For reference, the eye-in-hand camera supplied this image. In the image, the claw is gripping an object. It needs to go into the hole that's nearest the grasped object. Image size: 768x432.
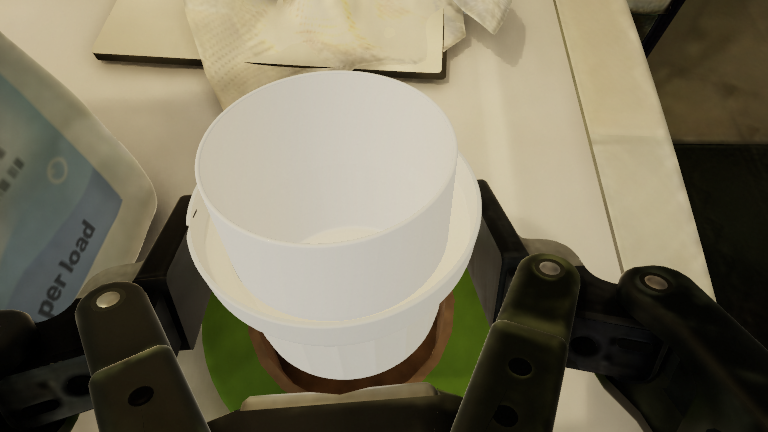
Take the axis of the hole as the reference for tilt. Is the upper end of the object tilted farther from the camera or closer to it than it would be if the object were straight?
farther
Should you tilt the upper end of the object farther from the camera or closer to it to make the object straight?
closer
